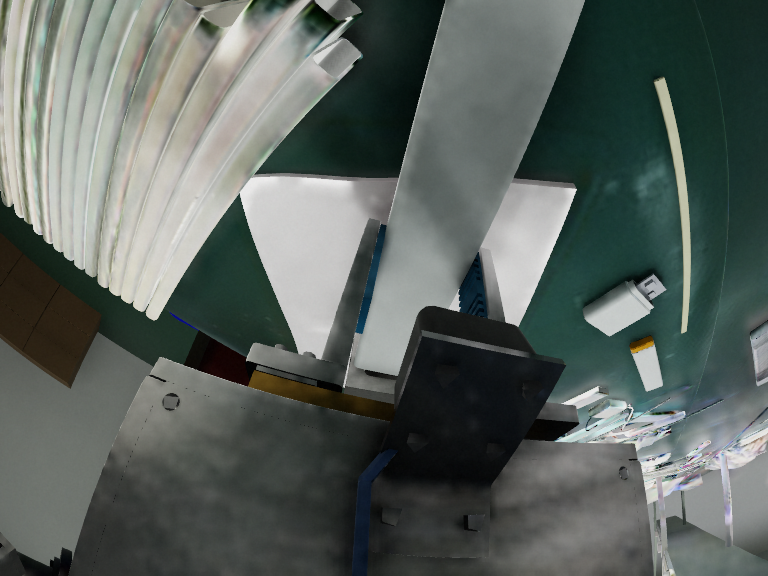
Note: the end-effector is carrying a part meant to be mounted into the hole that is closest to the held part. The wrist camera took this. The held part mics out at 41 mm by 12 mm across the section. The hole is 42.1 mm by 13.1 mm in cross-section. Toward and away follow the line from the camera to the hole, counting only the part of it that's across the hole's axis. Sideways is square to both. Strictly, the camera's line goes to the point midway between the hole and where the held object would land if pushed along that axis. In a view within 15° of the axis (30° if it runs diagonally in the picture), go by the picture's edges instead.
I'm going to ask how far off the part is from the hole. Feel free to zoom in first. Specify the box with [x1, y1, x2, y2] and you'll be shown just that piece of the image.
[260, 200, 510, 450]
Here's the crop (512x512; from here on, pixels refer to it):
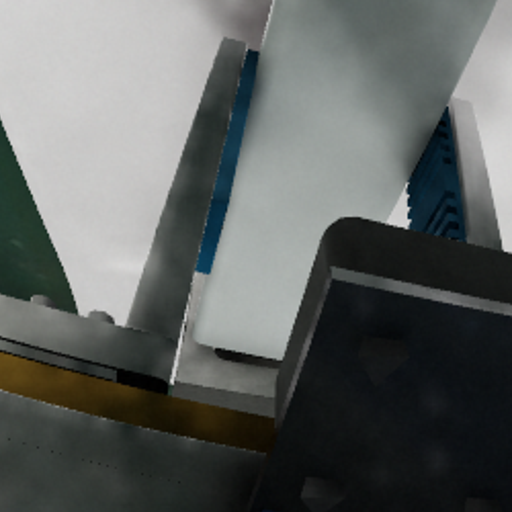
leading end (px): (253, 338)
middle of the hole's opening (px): (276, 351)
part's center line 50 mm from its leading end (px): (287, 251)
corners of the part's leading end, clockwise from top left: (195, 311), (314, 335), (311, 366), (189, 341)
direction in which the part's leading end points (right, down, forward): [-0.19, 0.66, 0.72]
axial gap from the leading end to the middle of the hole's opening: 3.4 mm
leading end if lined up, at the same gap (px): (278, 347)
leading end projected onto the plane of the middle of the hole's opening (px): (251, 343)
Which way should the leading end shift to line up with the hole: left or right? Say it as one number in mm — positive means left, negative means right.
-8.7
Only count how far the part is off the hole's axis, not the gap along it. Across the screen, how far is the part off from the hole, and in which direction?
8.7 mm to the left
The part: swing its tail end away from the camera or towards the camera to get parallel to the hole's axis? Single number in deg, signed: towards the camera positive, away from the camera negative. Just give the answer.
5
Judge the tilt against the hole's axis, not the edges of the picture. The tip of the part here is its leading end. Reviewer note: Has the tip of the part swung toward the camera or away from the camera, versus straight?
The tip has swung 5° toward the camera.
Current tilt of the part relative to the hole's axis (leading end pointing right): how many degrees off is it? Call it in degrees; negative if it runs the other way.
0
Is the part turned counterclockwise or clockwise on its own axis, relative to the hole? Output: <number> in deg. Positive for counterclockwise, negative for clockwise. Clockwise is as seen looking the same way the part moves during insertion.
-1
